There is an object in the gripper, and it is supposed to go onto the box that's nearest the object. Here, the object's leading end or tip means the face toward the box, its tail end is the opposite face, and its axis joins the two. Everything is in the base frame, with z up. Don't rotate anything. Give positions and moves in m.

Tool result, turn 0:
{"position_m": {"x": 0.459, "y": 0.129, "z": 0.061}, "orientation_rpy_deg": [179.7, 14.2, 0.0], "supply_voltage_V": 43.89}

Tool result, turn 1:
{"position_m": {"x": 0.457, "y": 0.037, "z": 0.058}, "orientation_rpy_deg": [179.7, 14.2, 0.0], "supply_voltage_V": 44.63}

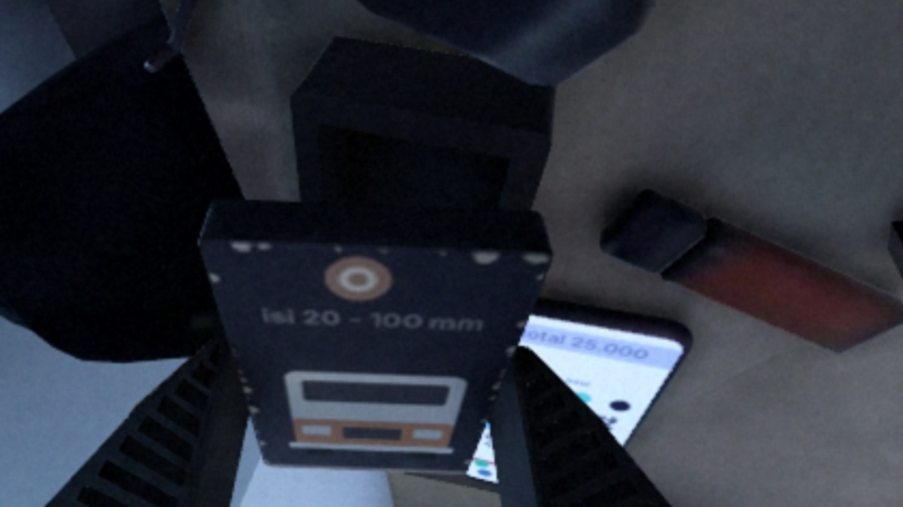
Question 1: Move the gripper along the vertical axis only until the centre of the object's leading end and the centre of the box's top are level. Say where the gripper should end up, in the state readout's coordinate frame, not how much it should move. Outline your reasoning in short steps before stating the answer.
Now at {"x": 0.457, "y": 0.037, "z": 0.058}
Move by {"x": 0.000, "y": 0.000, "z": -0.035}
x: 0.457 + 0.000 = 0.457
y: 0.037 + 0.000 = 0.037
z: 0.058 - 0.035 = 0.023
Answer: {"x": 0.457, "y": 0.037, "z": 0.023}
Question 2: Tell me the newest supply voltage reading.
44.63 V
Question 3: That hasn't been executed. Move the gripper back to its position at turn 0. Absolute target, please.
{"x": 0.459, "y": 0.129, "z": 0.061}
